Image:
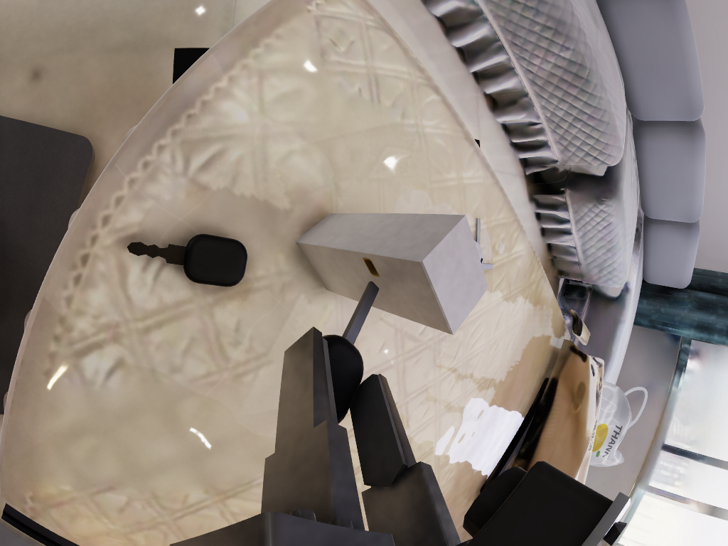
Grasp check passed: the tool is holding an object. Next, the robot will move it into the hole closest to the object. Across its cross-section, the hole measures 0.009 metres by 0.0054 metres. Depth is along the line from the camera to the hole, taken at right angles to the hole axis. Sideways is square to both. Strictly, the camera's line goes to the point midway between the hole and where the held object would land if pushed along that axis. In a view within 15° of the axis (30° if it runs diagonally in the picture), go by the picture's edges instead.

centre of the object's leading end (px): (374, 284)
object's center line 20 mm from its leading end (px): (356, 321)
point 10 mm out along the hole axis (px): (356, 281)
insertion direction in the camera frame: [0.67, -0.63, 0.40]
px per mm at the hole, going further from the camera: 0.9
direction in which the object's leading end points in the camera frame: [0.38, -0.74, 0.56]
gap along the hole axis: 5.3 mm
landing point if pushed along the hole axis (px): (382, 277)
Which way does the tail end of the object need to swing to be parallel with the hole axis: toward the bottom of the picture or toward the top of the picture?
up
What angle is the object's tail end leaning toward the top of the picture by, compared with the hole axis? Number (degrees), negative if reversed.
-17
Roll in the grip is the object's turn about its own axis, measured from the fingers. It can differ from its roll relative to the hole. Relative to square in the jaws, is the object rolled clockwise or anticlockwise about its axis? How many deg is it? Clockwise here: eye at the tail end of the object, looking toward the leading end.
Can't tell exactly from this view: probably between 15 degrees clockwise and 20 degrees anticlockwise. I'd look again from closer, or from another side.
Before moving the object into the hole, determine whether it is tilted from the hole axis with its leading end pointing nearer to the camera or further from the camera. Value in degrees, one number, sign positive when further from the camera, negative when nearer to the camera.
12
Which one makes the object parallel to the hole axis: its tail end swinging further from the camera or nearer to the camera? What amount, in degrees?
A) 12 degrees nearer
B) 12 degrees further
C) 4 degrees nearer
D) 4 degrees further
B
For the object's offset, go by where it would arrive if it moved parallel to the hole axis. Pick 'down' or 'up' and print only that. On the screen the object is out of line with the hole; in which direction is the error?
down
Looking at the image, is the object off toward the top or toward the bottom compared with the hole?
It's off toward the bottom of the image.
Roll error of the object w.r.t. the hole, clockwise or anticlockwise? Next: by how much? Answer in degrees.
Can't tell exactly from this view: somewhere between 9 degrees clockwise and 25 degrees anticlockwise. A closer look or another angle would help.
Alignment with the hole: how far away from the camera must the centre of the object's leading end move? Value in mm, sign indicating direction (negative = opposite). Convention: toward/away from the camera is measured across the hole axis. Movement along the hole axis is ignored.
1.1
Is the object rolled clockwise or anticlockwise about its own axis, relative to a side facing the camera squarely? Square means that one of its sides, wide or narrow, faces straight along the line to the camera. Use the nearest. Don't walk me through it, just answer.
clockwise
